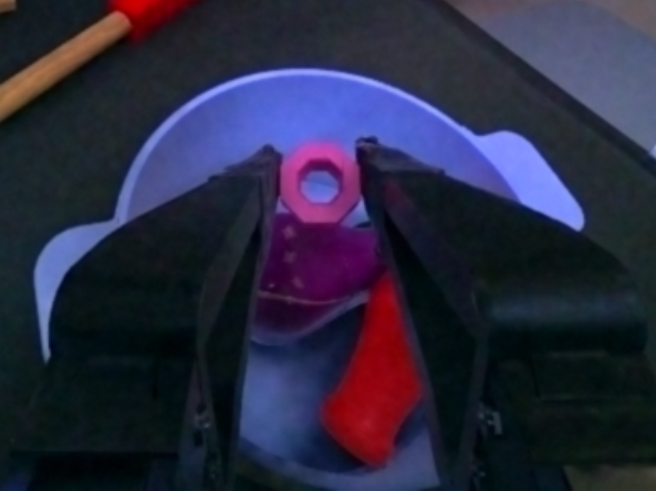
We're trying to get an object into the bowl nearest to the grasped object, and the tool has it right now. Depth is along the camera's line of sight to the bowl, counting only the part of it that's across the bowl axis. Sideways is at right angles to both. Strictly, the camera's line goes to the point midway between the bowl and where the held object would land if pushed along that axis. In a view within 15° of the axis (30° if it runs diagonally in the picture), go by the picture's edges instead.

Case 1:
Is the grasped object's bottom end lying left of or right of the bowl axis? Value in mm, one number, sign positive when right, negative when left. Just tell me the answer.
-10
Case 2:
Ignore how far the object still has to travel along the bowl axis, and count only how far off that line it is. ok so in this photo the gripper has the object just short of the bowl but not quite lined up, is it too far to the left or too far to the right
too far to the left
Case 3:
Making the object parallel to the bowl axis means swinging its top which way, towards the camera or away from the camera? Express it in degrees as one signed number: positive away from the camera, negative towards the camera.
28
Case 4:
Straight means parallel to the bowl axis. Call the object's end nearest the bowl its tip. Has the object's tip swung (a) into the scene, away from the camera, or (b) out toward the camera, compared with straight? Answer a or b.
a
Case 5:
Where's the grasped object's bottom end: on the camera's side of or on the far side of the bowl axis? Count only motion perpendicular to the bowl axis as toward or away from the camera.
far side
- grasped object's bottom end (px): [319, 190]
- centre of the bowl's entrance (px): [344, 223]
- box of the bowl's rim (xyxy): [124, 76, 550, 475]
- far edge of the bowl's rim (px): [401, 96]
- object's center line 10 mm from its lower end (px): [319, 184]
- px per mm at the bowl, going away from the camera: 3.1
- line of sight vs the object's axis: 9 deg
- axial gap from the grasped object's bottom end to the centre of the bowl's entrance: 6 mm
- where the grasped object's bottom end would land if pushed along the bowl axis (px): [314, 201]
